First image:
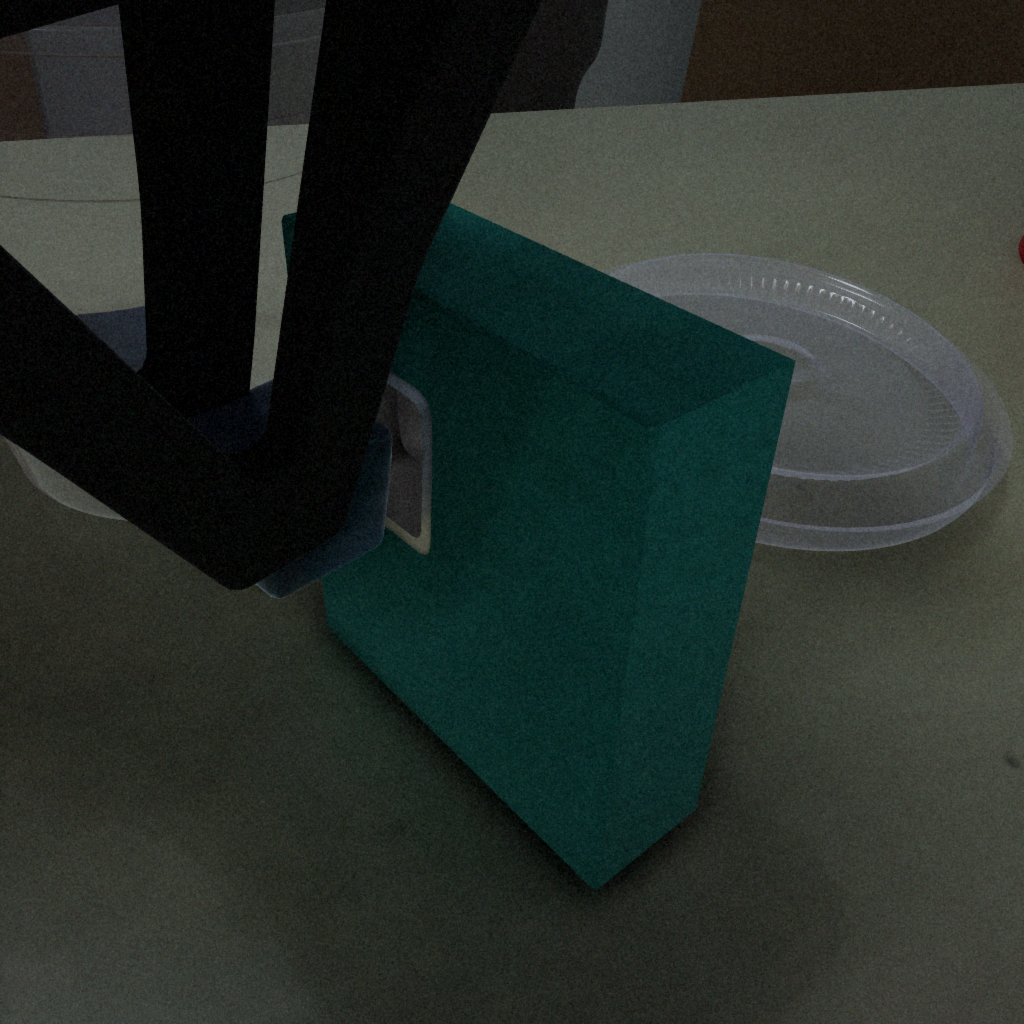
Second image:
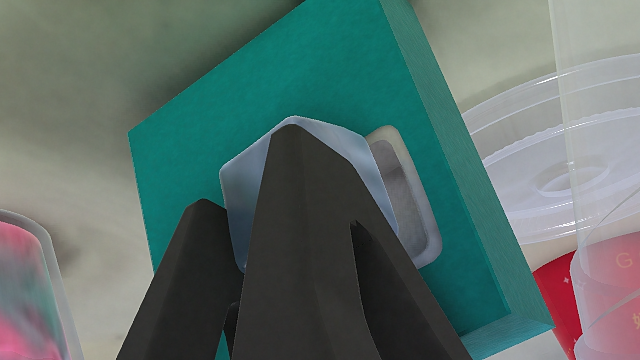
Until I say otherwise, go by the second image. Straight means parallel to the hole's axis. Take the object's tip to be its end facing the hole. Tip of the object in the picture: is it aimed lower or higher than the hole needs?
higher

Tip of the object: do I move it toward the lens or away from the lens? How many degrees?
Away from the lens, 4°

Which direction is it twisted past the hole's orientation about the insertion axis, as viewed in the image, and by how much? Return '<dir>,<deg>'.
clockwise,3

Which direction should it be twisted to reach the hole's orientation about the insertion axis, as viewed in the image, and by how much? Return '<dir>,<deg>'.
counterclockwise,3

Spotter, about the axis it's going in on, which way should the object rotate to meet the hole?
Counterclockwise

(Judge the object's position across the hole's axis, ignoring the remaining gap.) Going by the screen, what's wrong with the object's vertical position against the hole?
It's high
